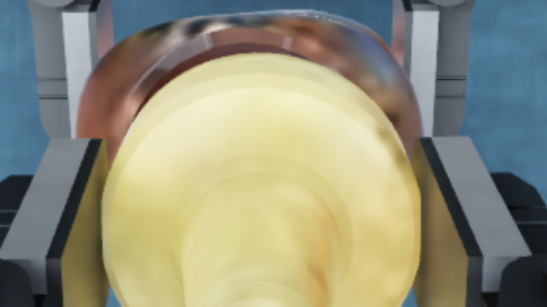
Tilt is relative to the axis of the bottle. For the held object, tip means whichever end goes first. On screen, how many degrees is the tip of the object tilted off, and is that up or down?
9°, up
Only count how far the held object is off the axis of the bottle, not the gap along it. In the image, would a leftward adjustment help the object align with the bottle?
Yes
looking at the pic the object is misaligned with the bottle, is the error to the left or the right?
to the right
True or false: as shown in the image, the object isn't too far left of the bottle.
True
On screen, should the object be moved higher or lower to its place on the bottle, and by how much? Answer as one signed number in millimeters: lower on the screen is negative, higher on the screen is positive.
+3.2 mm
